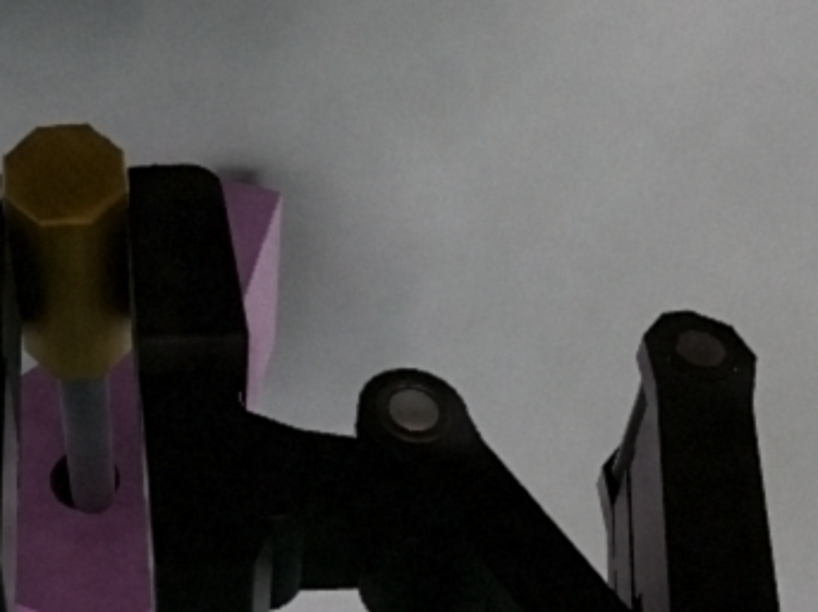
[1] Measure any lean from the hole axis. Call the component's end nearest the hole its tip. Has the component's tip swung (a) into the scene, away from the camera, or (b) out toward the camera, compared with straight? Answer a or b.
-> a
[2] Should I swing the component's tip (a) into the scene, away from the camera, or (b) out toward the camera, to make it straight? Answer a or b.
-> b
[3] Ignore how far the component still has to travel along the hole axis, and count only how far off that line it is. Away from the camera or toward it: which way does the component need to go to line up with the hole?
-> away
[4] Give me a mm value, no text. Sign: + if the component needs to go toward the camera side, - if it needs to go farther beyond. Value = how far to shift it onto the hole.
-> -3.5
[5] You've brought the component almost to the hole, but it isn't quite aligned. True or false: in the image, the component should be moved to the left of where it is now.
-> True
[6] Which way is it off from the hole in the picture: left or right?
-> Right
